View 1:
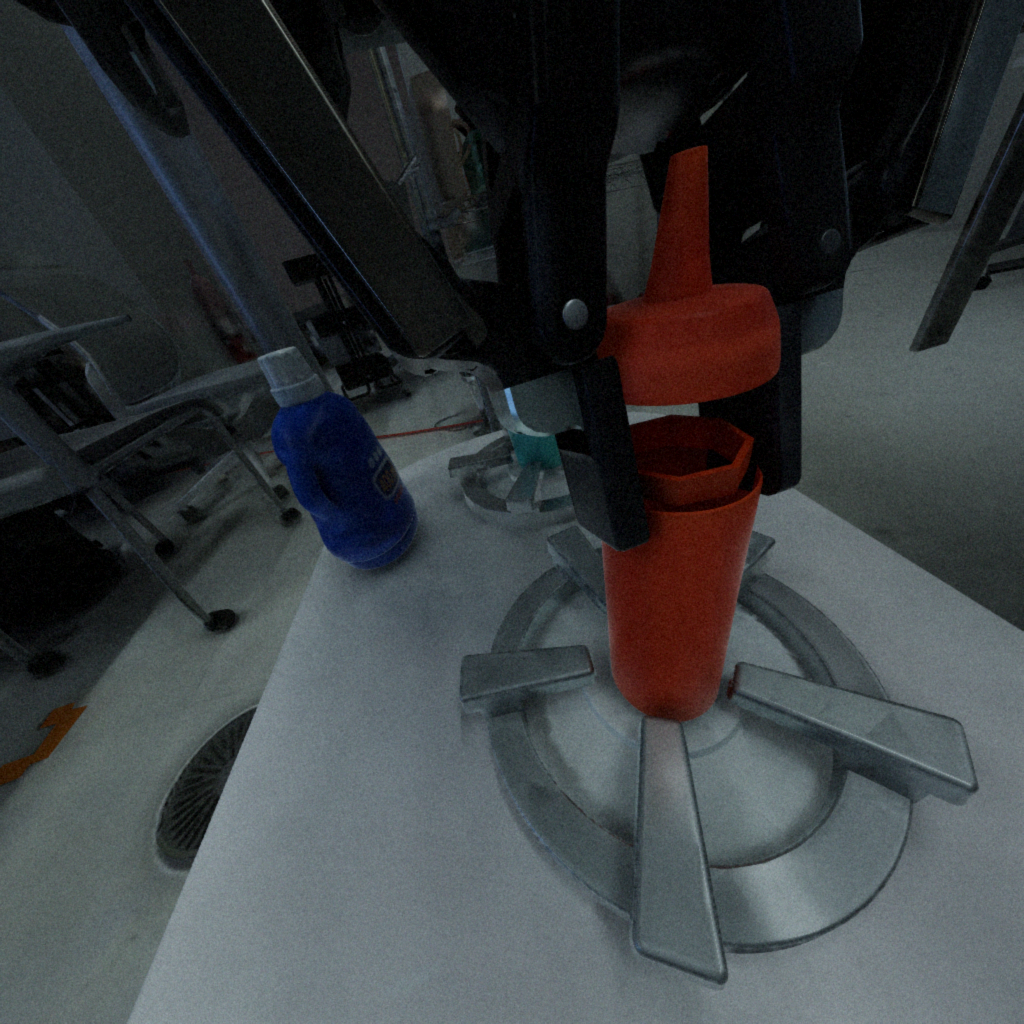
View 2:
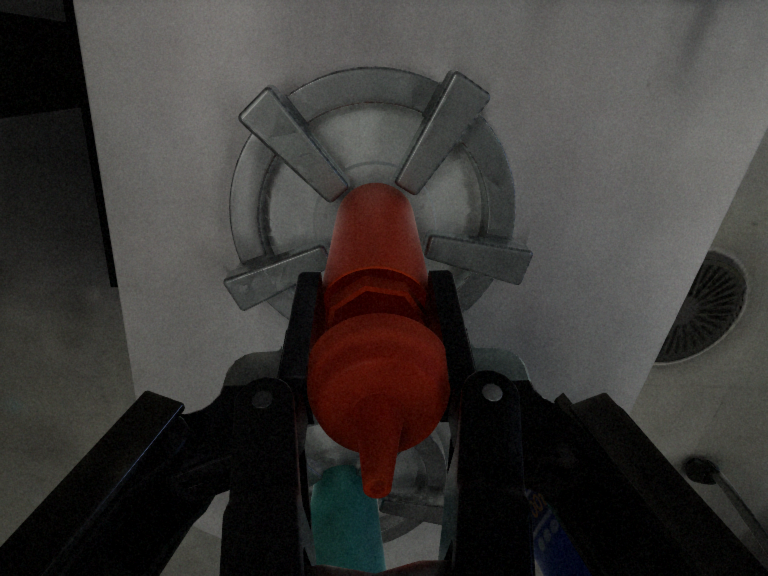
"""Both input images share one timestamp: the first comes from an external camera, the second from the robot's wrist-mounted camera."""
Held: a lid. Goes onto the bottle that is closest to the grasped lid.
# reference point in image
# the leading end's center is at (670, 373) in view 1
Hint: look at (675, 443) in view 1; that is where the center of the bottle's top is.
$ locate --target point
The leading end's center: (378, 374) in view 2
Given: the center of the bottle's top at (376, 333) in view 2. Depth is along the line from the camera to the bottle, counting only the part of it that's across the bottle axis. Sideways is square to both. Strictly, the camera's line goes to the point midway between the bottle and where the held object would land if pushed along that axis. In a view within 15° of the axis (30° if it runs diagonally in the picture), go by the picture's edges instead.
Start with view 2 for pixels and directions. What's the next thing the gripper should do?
Move the lid 2.7 mm nearer to the camera. Then guide it straight on.
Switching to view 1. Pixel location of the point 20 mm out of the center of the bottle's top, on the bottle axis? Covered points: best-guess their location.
(681, 347)
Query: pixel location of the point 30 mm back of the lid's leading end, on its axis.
(683, 172)
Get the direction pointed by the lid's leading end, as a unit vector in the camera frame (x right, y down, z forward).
[0.20, 0.78, 0.59]
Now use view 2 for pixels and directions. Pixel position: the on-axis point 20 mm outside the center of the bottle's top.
(379, 379)
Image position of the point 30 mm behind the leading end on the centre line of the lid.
(383, 475)
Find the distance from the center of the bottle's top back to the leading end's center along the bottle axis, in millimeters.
14.6 mm
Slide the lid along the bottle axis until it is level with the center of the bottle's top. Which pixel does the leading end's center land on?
(376, 341)
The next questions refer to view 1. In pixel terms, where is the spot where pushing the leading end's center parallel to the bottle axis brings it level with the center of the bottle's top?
(667, 438)
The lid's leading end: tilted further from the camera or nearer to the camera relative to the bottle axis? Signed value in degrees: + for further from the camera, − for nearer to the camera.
-0.4
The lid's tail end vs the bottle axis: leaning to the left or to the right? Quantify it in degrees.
Right, 0.9 degrees
